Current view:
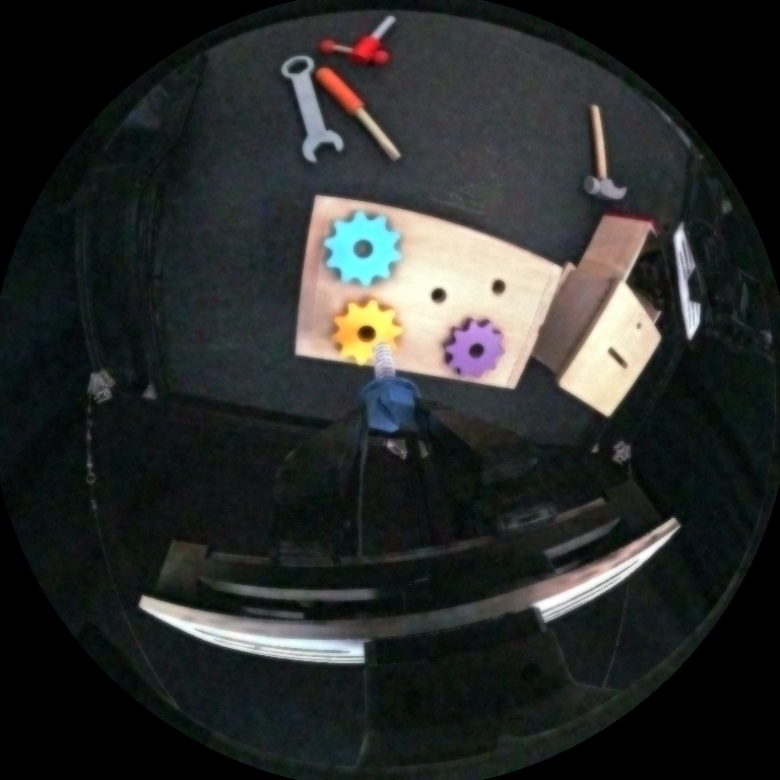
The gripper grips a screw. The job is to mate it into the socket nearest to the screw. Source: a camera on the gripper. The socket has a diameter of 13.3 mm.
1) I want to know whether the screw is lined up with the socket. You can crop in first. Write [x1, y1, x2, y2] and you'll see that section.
[310, 310, 420, 420]
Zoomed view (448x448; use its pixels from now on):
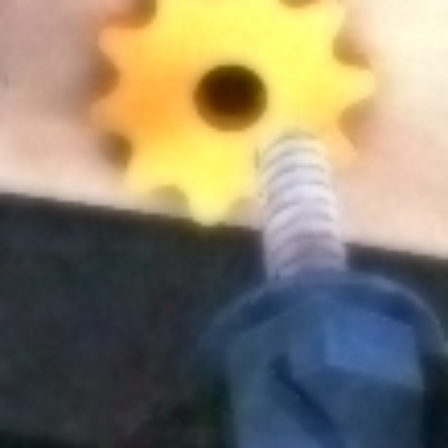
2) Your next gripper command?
Swing the screw's tail end 14 degrees closer to the camera, pivoting on its leading end. Shift the screw 9.1 mm left and 1.1 mm closer to the camera. Then slide it straight in.
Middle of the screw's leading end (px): (287, 152)
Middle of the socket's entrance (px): (230, 99)
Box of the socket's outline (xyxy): [194, 65, 267, 132]
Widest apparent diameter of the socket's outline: 73 px
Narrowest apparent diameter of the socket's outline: 67 px
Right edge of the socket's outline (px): (267, 96)
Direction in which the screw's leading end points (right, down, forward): [-0.10, -0.72, 0.69]
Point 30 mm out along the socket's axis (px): (232, 165)
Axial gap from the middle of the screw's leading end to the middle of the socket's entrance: 24.2 mm
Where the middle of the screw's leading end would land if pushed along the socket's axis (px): (280, 100)
